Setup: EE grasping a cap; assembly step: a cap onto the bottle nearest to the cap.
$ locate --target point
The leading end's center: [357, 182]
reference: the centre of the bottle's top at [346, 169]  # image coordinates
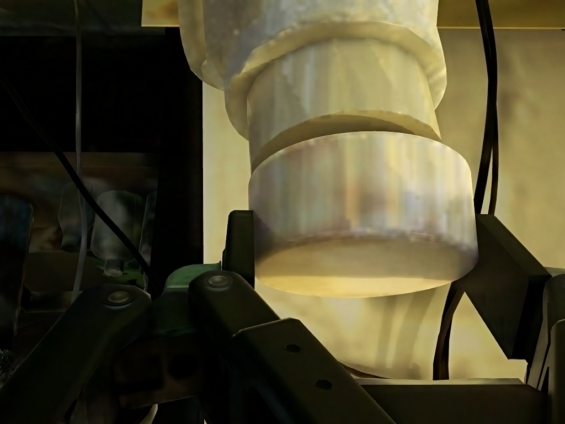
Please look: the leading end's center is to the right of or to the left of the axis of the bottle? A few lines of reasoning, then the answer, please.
Leading end at [357, 182], bottle at [346, 169]
Gap along the axis ≈ 5.0 mm
Pushed straight on, it lands at [354, 167]
Its miss has a component of 8.6 px right
Scale that way ≈ 3.49 px/mm
Offset = 8.6 / 3.49 = 2.5 mm
So: right
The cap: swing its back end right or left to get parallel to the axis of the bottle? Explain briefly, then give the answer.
Leading end at [357, 182]
20 mm back along its center line: [360, 249]
If it were straight, that would be at [367, 246]
The difference has a component of 7.0 px left
At about 3.72 px/mm, that's 7.0 / 3.72 = 1.9 mm
Its back end leans asin(1.9 / 20) = 5° that way, so its leading end points right
So: right
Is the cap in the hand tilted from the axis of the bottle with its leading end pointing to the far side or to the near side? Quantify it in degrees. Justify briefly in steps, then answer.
If it were straight, the cap would be seen about 61° from end-on
It's seen about 66° from end-on
Its back end leans 66 - 61 = 5° to the far side, so its leading end points to the near side
So: near side, 5°
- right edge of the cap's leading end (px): [469, 173]
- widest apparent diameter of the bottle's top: 193 px
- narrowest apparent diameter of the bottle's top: 99 px
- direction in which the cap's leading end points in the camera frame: [0.00, -0.93, 0.37]
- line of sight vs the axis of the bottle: 59°
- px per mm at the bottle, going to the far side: 1.8
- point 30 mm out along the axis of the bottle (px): [361, 264]
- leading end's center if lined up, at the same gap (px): [348, 184]
